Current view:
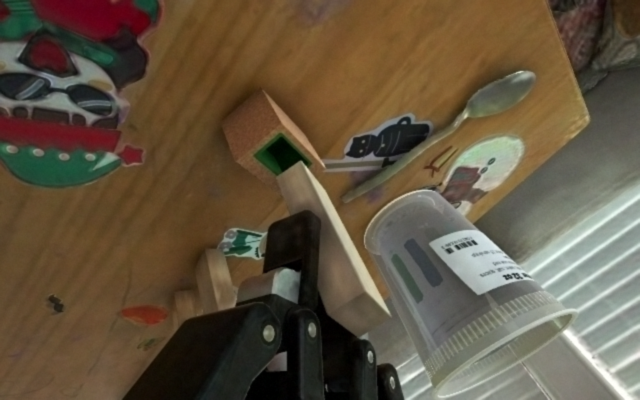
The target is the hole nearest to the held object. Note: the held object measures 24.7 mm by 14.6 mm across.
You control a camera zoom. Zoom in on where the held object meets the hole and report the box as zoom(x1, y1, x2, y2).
zoom(120, 20, 430, 330)
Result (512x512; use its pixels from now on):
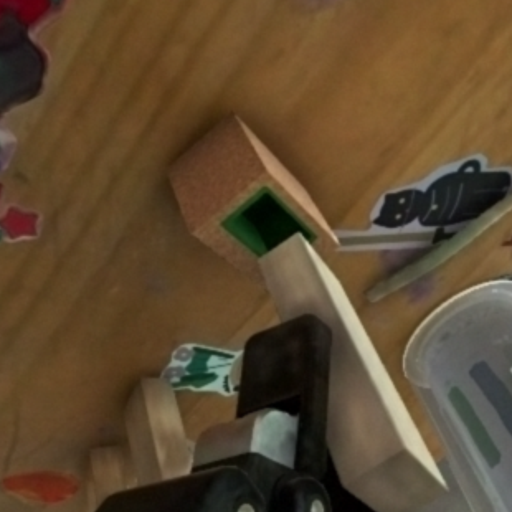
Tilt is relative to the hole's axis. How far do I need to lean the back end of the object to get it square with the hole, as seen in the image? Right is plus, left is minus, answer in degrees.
2.5°
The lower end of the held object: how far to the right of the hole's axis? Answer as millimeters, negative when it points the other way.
+1.9
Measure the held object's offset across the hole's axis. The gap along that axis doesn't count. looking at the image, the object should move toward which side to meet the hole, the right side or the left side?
the left side
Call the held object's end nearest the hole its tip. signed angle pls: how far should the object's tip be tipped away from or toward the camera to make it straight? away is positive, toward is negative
-6.3°
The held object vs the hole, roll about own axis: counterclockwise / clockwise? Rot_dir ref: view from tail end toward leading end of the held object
Clockwise
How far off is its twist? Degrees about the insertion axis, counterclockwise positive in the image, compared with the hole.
-5.1
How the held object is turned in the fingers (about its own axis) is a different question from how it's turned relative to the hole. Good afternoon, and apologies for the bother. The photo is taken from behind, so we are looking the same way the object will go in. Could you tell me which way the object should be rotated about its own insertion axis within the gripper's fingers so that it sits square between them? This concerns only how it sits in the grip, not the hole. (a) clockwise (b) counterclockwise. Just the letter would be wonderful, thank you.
b
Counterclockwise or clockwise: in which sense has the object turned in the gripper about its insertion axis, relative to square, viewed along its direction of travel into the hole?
Clockwise
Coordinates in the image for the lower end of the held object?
(299, 270)
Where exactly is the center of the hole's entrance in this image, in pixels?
(271, 231)
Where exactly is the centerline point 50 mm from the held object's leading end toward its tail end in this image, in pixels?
(356, 396)
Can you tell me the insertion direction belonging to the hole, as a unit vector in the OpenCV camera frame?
[-0.38, -0.66, 0.64]
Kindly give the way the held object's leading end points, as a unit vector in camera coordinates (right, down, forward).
[-0.30, -0.62, 0.73]
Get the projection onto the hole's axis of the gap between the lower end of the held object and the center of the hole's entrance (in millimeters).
21.0 mm
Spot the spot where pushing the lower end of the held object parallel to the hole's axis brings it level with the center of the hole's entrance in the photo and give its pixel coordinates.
(276, 228)
